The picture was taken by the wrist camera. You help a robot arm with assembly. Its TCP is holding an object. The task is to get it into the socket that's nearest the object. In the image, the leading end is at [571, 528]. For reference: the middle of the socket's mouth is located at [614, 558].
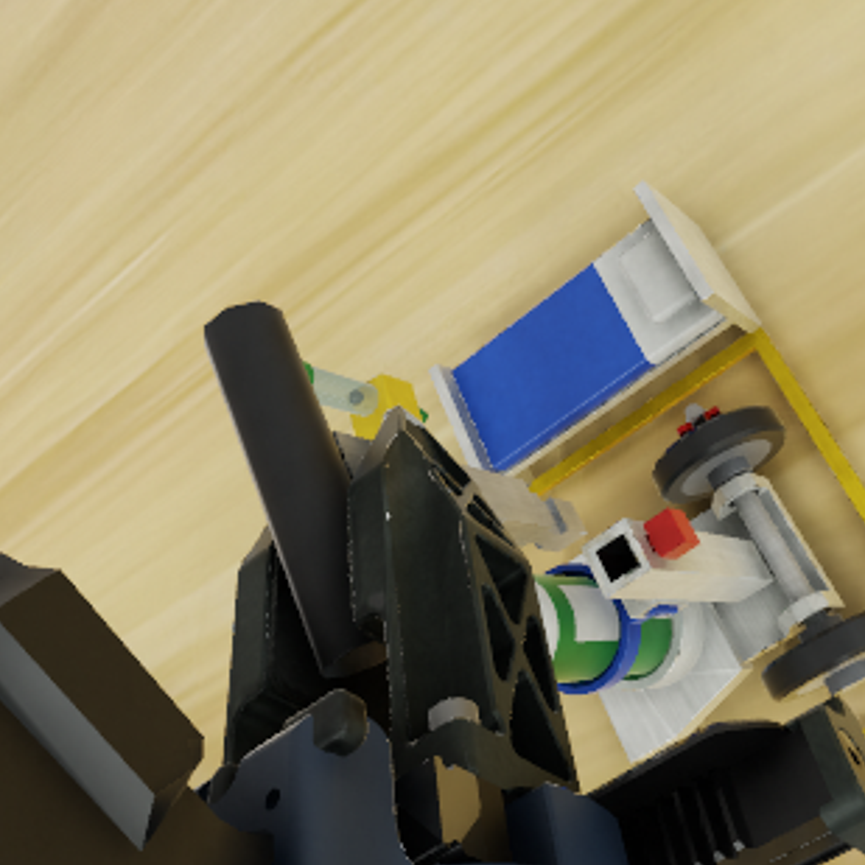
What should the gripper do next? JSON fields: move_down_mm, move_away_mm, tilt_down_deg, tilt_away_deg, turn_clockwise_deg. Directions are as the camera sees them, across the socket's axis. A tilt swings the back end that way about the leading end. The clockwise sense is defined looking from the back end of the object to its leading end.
{"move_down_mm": 5.9, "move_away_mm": -3.8, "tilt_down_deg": 1, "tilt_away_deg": 5, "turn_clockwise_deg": 0}
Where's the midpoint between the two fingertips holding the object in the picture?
[367, 441]
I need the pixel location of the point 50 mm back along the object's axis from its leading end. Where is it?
[468, 508]
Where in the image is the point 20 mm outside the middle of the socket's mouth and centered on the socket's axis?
[576, 553]
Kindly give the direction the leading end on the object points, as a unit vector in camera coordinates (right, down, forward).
[0.45, 0.23, 0.86]
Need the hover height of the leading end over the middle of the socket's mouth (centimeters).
1.73 cm
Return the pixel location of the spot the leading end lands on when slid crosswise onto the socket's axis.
[581, 554]
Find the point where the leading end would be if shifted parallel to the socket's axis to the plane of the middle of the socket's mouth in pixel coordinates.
[604, 533]
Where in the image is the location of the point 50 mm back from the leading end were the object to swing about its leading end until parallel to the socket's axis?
[449, 510]
